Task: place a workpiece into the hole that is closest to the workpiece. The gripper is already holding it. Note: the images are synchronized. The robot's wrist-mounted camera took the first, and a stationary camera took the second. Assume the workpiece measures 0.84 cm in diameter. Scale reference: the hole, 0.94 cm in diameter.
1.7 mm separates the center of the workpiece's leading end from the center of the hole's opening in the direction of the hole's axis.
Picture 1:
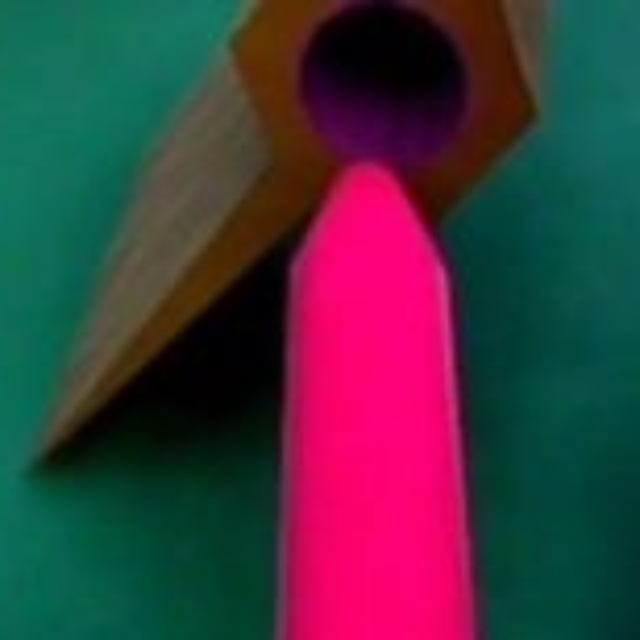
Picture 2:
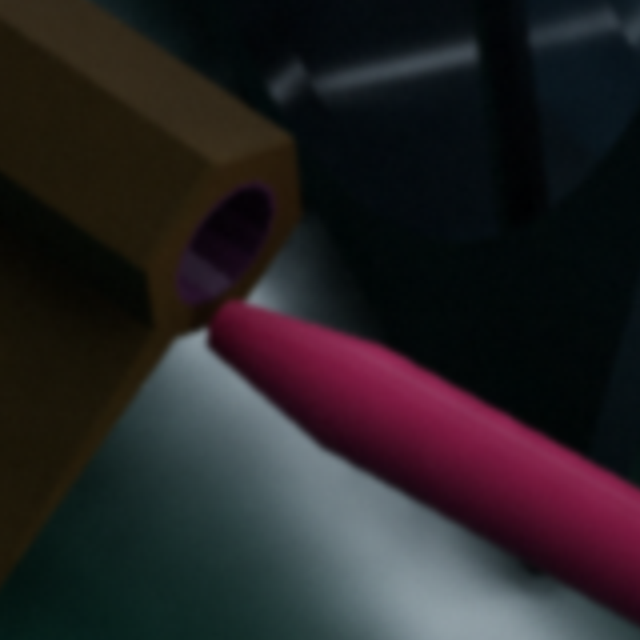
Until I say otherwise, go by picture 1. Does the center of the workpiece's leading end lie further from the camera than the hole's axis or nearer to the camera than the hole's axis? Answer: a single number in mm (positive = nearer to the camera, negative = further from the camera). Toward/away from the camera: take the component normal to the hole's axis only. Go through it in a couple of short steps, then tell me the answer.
Picture 1: leading end at (366, 196), hole at (383, 85)
Picture 2: leading end at (223, 324), hole at (226, 243)
Let g be the gap along the axis, d the offset away from picture 1's camera, and s the offset to the right in picture 1
s ≈ 0.3 mm
In picture 1 it looks 6.0 mm out along the axis: 0.4 g + 0.92 d = 6.0
In picture 2 it looks 3.1 mm out along the axis: 0.89 g + 0.24 d + 0.39 s = 3.1
Solving: g = 1.8 mm, d = 5.7 mm
Answer: -5.7

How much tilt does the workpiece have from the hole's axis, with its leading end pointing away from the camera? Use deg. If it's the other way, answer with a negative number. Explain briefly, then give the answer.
If it were straight, the workpiece would be seen about 26° from end-on
It's seen about 24° from end-on
Its tail end leans 26 - 24 = 2° nearer to the camera, so its leading end points further from the camera
Answer: +2

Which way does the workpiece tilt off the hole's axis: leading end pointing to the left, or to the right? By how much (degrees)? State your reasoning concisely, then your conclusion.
Leading end at (366, 196)
30 mm back along its center line: (371, 467)
If it were straight, that would be at (308, 480)
The difference has a component of 59.7 px to the right
At about 21.49 px/mm, that's 59.7 / 21.49 = 2.8 mm
Its tail end leans asin(2.8 / 30) = 5° that way, so its leading end points to the left
Answer: left, 5°
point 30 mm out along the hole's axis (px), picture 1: (327, 352)
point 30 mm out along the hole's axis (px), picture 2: (551, 467)
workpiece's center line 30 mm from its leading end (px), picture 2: (573, 521)
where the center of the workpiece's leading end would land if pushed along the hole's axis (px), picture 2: (204, 312)
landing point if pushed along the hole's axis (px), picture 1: (368, 182)

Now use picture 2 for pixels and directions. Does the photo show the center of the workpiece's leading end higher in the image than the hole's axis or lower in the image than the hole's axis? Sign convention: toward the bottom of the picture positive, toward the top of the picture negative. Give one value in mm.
+4.8

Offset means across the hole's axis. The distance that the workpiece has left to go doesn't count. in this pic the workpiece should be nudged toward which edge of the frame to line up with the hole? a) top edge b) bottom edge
a
